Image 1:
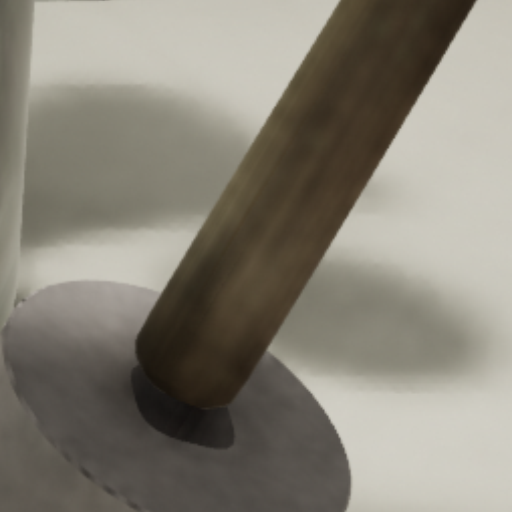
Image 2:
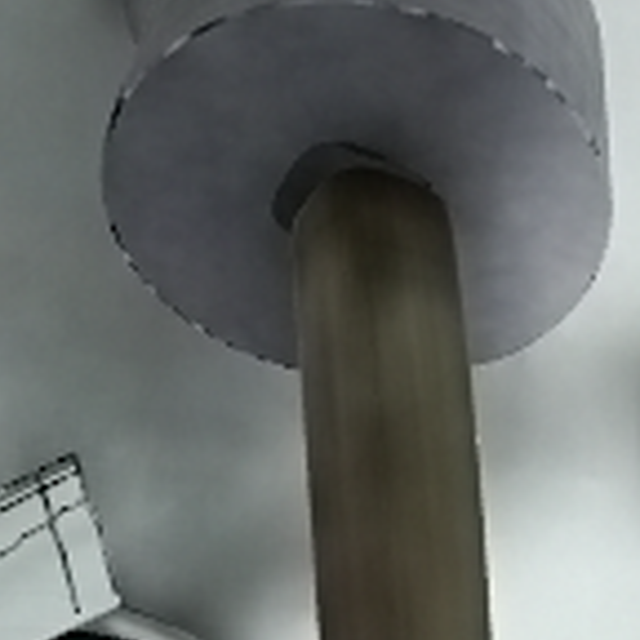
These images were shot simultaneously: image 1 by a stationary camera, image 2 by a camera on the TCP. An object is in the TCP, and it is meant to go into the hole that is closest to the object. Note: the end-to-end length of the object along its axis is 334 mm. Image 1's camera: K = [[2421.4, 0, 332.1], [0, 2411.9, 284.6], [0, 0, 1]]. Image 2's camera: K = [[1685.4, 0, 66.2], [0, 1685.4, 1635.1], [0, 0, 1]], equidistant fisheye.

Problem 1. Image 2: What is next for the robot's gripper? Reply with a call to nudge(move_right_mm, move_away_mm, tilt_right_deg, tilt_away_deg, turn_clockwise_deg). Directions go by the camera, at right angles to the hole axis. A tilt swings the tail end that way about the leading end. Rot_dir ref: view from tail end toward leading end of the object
nudge(-2.1, 2.4, -8, -8, 0)
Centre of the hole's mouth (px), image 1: (182, 406)
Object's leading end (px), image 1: (175, 384)
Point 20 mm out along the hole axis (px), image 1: (235, 321)
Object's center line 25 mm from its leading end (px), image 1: (246, 267)
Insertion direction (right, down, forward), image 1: [-0.48, 0.75, 0.46]
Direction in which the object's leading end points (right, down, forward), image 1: [-0.51, 0.82, 0.28]
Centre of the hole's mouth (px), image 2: (354, 204)
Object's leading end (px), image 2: (370, 206)
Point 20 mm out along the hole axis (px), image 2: (343, 282)
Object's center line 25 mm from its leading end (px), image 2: (381, 330)
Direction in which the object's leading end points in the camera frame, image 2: [0.03, -1.00, -0.02]
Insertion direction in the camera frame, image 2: [0.17, -0.98, 0.12]
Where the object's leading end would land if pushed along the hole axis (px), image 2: (371, 194)
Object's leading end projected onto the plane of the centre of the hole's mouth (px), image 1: (166, 397)
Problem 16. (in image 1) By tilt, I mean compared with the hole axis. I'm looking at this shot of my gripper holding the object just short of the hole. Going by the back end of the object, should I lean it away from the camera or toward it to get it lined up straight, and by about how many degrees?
Toward the camera, 11°
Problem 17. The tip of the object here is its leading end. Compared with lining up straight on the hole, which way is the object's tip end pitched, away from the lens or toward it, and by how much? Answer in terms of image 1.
Toward the lens, 11°
